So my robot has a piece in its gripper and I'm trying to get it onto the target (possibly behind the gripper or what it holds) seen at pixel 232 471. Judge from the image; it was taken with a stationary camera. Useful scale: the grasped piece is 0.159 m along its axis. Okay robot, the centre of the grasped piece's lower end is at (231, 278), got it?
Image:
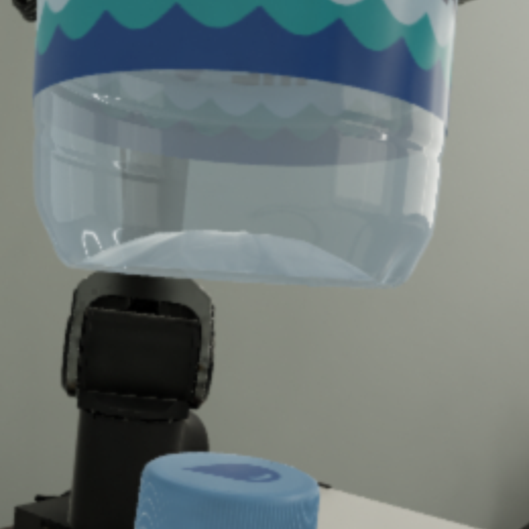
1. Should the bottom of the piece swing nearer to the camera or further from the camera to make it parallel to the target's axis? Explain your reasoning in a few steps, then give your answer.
Bottom at (231, 278)
30 mm back along its center line: (243, 89)
If it were straight, that would be at (252, 89)
The difference has a component of 1.2 px further from the camera
At about 1.46 px/mm, that's 1.2 / 1.46 = 0.8 mm
Its back end leans asin(0.8 / 30) = 2° that way, so its bottom points nearer to the camera
=> further
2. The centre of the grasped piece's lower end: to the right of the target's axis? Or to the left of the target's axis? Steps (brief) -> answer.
Bottom at (231, 278), target at (232, 471)
Gap along the axis ≈ 32.8 mm
Pushed straight on, it lands at (210, 471)
Its miss has a component of 22.6 px to the left
Scale that way ≈ 5.83 px/mm
Offset = 22.6 / 5.83 = 3.9 mm
=> left
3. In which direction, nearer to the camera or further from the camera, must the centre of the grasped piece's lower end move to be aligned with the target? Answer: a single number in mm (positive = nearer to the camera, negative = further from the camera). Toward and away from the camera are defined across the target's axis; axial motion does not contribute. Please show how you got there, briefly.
Bottom at (231, 278), target at (232, 471)
Gap along the axis ≈ 32.8 mm
Pushed straight on, it lands at (210, 471)
Its miss has a component of 2.5 px nearer to the camera
Scale that way ≈ 1.42 px/mm
Offset = 2.5 / 1.42 = 1.8 mm
=> -1.8
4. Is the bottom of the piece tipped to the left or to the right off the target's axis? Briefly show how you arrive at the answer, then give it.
Bottom at (231, 278)
30 mm back along its center line: (243, 89)
If it were straight, that would be at (252, 89)
The difference has a component of 9.1 px to the left
At about 6.25 px/mm, that's 9.1 / 6.25 = 1.5 mm
Its back end leans asin(1.5 / 30) = 3° that way, so its bottom points to the right
=> right
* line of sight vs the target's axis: 76°
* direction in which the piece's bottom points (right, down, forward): [-0.07, 0.99, 0.11]
